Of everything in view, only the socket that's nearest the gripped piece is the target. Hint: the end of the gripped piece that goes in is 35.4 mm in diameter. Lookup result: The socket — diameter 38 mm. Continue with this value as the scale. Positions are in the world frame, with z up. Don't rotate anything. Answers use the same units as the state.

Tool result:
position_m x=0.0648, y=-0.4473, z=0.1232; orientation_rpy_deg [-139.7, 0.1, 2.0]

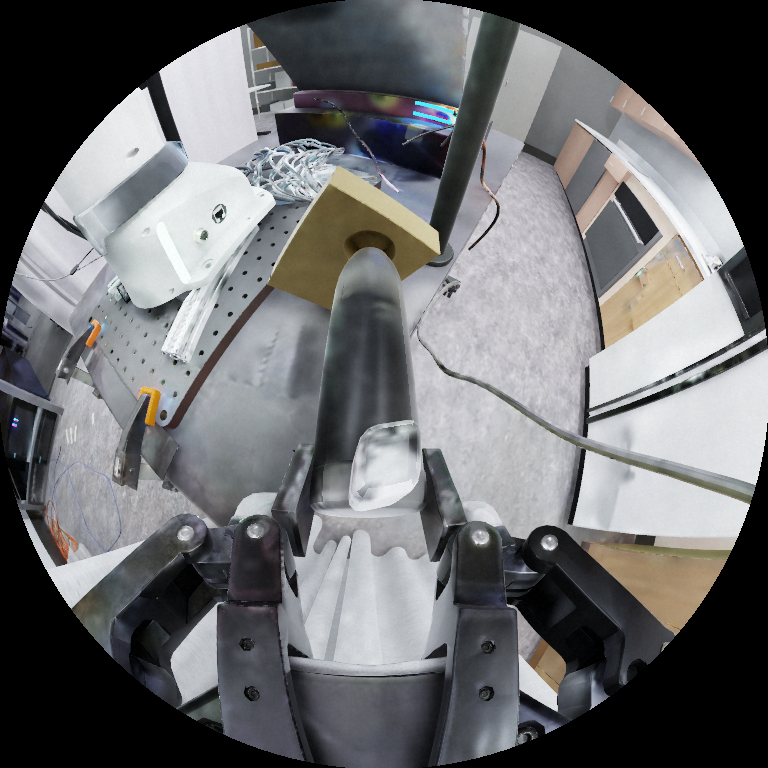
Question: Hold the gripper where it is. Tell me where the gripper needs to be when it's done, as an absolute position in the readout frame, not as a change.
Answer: x=0.0648, y=-0.4473, z=0.1232

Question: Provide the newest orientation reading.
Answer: [-139.7, 0.1, 2.0]
